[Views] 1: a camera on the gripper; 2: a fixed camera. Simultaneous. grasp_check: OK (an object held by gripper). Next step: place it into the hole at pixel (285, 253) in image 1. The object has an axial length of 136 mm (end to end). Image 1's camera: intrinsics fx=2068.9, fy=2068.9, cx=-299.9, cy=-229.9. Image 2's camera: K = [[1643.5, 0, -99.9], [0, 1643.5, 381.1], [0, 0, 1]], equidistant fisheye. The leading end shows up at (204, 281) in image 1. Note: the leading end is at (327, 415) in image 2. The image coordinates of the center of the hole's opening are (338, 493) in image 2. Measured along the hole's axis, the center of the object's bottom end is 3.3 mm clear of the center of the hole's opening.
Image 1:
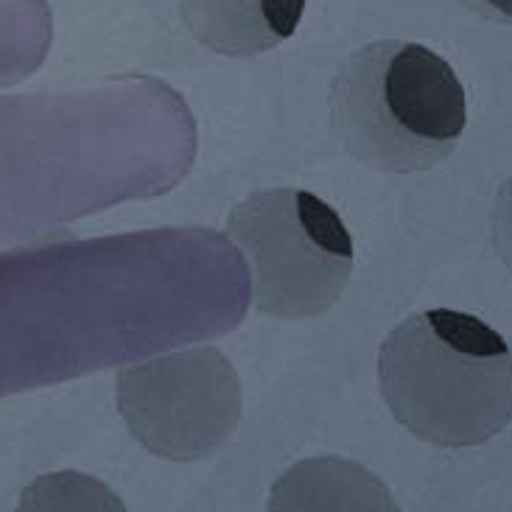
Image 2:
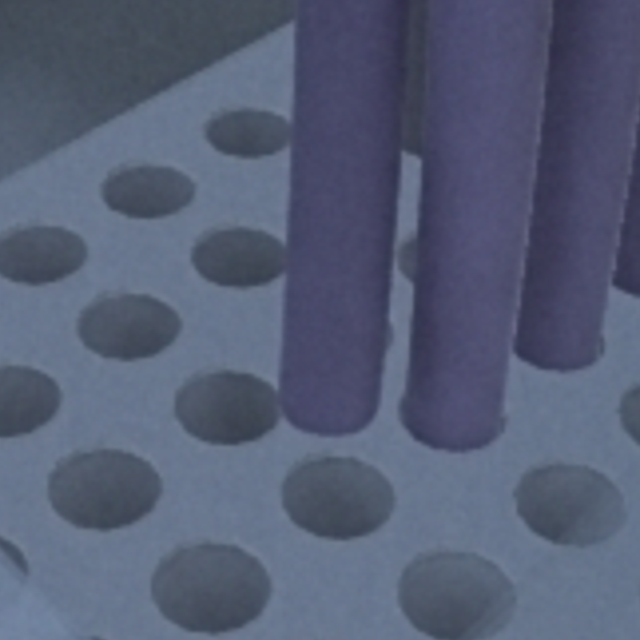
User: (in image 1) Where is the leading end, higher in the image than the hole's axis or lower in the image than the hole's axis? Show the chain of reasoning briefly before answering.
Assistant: Leading end at (204, 281), hole at (285, 253)
Gap along the axis ≈ 3.3 mm
Pushed straight in, it lands at (212, 276)
Its miss has a component of 26.3 px down in the image
Scale that way ≈ 13.71 px/mm
Offset = 26.3 / 13.71 = 1.9 mm
Answer: Lower
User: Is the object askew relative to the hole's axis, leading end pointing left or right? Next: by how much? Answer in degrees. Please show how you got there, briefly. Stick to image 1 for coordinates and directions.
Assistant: Leading end at (204, 281)
20 mm back along its center line: (74, 308)
If it were straight, that would be at (150, 316)
The difference has a component of 78.9 px left
At about 15.27 px/mm, that's 78.9 / 15.27 = 5.2 mm
Its rear end leans asin(5.2 / 20) = 15° that way, so its leading end points right
Answer: Right, 15°
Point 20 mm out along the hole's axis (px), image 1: (242, 284)
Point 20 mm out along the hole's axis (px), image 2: (346, 315)
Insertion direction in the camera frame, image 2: [0.16, 0.70, 0.70]
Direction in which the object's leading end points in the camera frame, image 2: [0.06, 0.85, 0.52]
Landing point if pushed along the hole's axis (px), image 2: (326, 442)
